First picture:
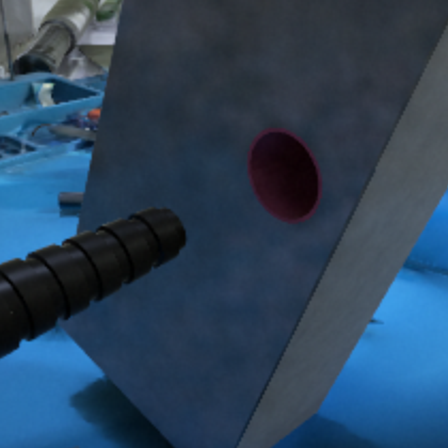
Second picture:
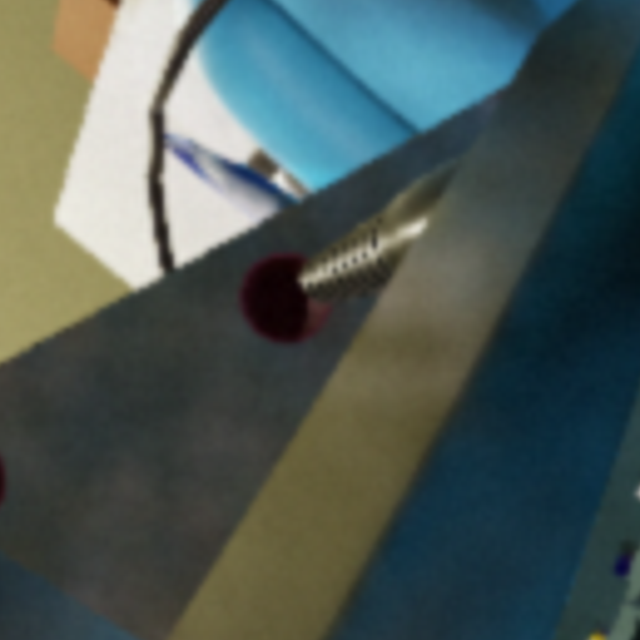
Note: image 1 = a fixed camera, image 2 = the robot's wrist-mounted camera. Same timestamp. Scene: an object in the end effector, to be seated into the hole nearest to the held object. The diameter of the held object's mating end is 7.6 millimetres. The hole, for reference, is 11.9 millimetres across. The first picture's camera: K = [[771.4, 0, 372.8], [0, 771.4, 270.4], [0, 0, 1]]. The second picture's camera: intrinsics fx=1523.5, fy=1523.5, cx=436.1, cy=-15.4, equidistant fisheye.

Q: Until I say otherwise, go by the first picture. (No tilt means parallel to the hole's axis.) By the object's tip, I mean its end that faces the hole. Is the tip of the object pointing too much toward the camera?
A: Yes

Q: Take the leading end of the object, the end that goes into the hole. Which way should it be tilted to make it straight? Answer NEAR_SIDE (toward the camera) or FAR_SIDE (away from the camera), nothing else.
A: FAR_SIDE

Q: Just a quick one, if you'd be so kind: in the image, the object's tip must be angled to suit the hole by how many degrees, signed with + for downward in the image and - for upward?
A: +3°

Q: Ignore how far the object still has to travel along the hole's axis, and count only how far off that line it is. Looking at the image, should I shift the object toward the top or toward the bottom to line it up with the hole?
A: Shift it toward the top of the image.

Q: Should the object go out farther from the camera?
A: No

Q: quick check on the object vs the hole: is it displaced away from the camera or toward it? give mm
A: away from the camera, 1.3 mm

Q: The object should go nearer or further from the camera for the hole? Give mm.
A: Nearer, 1.3 mm.
